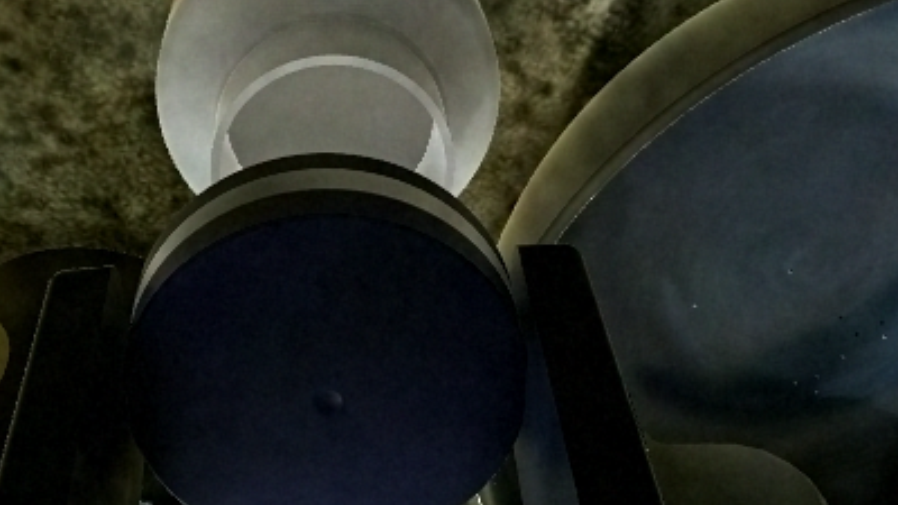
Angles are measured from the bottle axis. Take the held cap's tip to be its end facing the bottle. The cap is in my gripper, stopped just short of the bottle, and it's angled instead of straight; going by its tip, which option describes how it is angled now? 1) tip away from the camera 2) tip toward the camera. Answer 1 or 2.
1
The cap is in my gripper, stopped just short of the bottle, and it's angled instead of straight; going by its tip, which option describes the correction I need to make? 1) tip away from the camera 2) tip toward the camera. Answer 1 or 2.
2
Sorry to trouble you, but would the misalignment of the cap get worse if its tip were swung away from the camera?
Yes
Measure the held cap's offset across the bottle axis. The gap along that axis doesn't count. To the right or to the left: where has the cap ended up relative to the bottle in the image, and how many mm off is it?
To the left, 2 mm
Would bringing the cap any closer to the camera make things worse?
No
